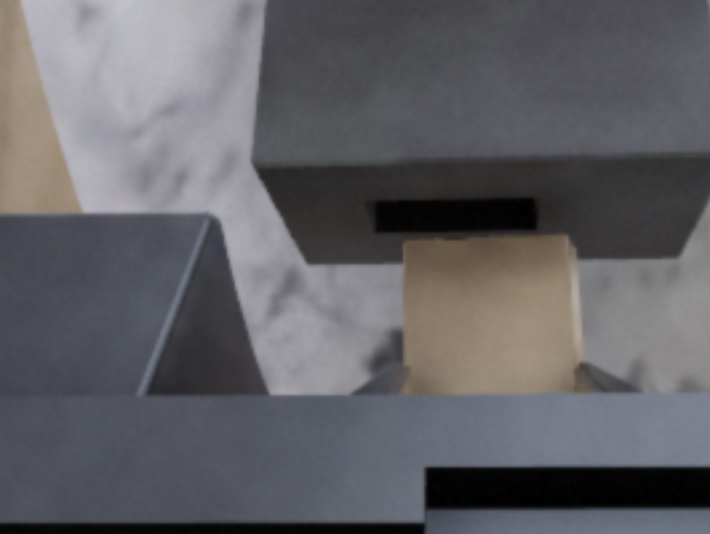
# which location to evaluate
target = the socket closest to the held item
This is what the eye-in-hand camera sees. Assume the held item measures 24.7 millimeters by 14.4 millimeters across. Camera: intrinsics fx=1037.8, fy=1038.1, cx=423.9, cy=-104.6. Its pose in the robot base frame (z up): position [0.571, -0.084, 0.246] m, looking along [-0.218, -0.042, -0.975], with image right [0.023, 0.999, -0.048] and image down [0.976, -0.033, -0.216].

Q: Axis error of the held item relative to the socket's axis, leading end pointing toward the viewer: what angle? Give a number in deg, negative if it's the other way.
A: 8

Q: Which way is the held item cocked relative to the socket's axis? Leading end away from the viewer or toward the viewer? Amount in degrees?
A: Toward, 8 degrees

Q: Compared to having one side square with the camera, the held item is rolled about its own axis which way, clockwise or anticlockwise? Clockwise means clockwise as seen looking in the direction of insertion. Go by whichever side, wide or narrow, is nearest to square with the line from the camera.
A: Anticlockwise

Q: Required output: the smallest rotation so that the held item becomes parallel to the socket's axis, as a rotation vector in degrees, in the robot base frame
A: [0, -8, 0]

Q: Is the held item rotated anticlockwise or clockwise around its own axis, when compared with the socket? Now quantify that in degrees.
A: Anticlockwise, 9 degrees

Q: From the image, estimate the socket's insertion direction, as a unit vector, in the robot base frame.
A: [-0.93, 0.00, -0.37]

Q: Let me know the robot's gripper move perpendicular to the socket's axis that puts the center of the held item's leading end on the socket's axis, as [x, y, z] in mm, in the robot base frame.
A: [-0.2, -5.8, 0.5]

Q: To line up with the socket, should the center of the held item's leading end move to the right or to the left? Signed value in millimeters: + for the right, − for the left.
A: -5.8

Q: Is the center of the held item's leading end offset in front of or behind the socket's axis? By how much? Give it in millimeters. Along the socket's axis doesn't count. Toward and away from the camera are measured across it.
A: Behind, 0.5 mm

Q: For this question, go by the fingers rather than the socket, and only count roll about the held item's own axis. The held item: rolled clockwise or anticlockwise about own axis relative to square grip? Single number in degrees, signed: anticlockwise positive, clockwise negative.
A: 10

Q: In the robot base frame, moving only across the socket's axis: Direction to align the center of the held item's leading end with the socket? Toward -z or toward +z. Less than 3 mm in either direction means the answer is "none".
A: none
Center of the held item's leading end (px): (491, 243)
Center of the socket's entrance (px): (453, 216)
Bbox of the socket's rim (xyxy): [363, 197, 540, 233]
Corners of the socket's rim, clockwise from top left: (363, 201), (540, 197), (537, 230), (374, 233)
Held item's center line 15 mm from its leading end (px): (495, 349)
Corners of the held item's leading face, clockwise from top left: (403, 240), (567, 233), (576, 247), (423, 252)
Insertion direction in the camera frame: [0.00, -0.82, 0.57]
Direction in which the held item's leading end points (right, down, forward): [-0.01, -0.90, 0.44]
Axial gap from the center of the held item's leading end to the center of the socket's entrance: 4.2 mm
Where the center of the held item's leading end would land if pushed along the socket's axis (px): (490, 216)
